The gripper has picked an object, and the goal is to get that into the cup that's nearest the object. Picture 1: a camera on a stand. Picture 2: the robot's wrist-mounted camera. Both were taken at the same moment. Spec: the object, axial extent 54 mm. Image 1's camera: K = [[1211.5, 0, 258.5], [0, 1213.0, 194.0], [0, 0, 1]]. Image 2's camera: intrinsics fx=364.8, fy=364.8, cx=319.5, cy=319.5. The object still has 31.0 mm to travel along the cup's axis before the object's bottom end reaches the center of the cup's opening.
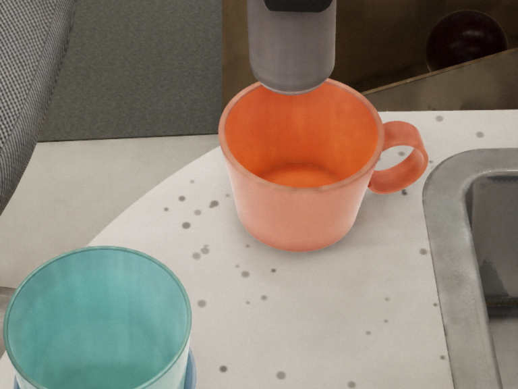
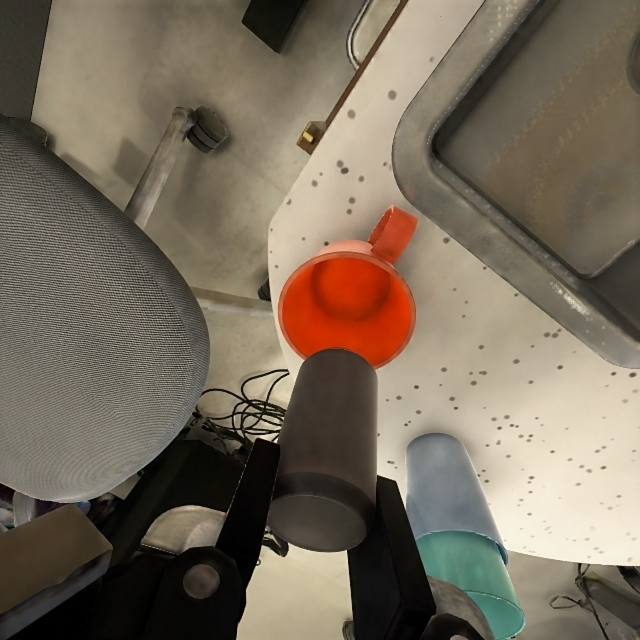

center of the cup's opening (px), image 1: (301, 129)
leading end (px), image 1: (292, 70)
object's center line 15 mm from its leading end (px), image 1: (291, 35)
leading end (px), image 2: (338, 374)
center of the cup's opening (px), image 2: (345, 319)
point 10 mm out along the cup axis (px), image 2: (343, 331)
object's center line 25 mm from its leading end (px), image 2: (330, 428)
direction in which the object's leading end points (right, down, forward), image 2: [0.14, -0.51, 0.85]
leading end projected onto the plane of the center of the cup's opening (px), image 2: (344, 330)
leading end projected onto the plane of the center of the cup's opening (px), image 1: (288, 136)

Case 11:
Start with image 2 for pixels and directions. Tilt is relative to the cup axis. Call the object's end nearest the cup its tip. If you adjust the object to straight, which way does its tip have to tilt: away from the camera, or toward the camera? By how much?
Away from the camera, 3 degrees

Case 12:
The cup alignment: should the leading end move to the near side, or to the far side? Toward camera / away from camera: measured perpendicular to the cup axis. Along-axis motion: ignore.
near side

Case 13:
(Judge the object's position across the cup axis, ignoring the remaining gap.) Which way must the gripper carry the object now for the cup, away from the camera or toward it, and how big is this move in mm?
Toward the camera, 6 mm.

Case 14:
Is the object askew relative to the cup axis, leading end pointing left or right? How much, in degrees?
1° right

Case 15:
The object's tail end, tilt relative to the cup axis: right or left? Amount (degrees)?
1° left
